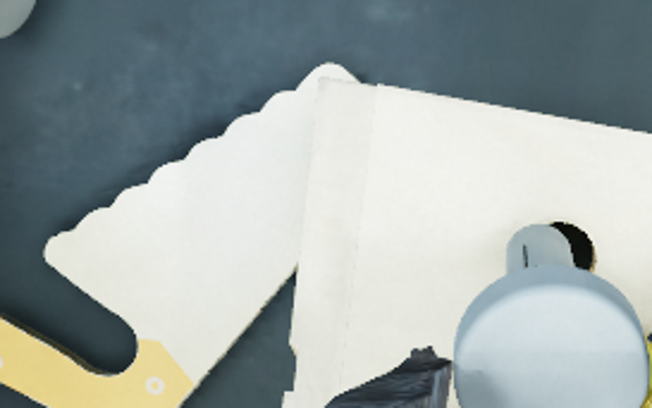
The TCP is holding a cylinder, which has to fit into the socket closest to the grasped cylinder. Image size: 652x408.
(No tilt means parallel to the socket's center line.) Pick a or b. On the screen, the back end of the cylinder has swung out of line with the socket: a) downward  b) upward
a
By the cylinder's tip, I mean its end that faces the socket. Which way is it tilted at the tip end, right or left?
left
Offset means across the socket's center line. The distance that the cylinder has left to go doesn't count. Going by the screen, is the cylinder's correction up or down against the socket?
The correction is down on the screen.
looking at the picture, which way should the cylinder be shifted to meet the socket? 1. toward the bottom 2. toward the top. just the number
1
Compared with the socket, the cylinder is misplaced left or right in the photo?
Left
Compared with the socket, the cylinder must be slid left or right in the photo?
Right
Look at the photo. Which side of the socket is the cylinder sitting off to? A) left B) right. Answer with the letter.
A
